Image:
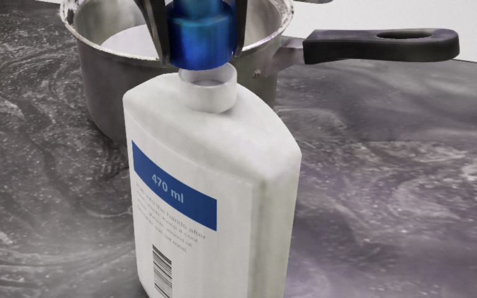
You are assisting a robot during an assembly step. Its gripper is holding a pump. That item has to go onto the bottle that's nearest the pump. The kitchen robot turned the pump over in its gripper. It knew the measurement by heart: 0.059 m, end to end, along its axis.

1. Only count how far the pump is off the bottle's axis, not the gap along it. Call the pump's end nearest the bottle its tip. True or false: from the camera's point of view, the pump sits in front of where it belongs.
False
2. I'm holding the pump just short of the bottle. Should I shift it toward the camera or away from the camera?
I should shift it toward the camera.
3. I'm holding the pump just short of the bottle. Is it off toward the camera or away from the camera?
It's off away from the camera.
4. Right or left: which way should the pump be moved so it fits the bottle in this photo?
right
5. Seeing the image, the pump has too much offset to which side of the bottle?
The left
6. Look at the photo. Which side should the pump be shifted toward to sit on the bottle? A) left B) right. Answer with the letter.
B
